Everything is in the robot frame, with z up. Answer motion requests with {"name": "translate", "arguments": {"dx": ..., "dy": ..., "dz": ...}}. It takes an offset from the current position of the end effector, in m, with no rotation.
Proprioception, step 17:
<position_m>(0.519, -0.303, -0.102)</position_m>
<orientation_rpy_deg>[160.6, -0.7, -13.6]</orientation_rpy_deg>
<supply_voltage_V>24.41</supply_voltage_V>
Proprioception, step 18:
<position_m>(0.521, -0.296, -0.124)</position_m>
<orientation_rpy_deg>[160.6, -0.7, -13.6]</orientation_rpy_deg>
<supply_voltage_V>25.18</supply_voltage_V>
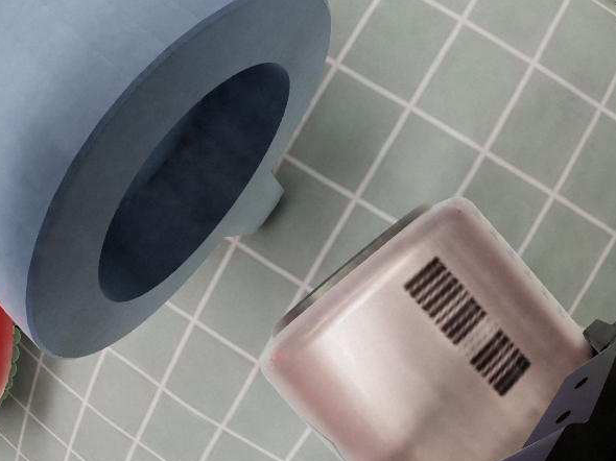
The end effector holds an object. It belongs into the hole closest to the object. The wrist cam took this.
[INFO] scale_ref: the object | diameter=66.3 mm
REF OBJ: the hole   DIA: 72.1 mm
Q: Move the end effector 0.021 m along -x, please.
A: {"name": "translate", "arguments": {"dx": -0.021, "dy": 0.000, "dz": 0.000}}
